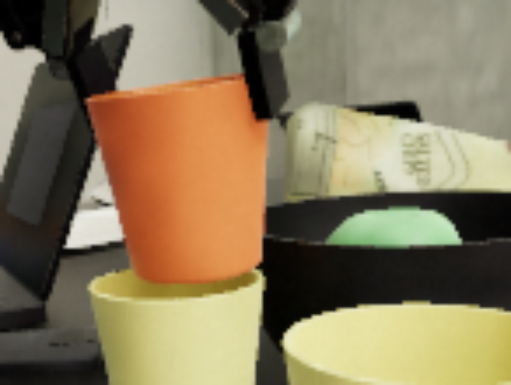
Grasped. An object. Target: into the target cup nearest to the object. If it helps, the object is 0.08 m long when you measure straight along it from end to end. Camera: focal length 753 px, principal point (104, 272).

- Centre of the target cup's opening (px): (175, 279)
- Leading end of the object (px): (197, 266)
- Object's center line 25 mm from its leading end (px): (191, 212)
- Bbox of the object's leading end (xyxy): [134, 249, 261, 286]
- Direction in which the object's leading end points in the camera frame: [0.14, 0.95, 0.26]
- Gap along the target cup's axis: 0.43 cm
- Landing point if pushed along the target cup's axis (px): (197, 276)
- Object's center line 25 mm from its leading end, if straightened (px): (194, 211)
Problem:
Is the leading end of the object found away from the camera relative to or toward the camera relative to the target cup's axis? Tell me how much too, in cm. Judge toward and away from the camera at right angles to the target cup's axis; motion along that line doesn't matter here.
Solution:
Hard to tell from this view: somewhere between 1.10 cm toward and 1.90 cm away. I'd look again from closer, or from another side.
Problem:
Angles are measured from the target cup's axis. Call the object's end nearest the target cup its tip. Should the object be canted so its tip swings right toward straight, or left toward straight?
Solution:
Left
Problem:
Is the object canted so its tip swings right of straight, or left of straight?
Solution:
Right
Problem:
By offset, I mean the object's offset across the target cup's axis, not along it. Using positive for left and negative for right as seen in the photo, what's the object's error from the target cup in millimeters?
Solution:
-10.2 mm
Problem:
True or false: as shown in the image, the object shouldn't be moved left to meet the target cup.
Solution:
False
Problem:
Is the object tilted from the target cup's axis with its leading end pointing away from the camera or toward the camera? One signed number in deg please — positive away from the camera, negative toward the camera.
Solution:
4
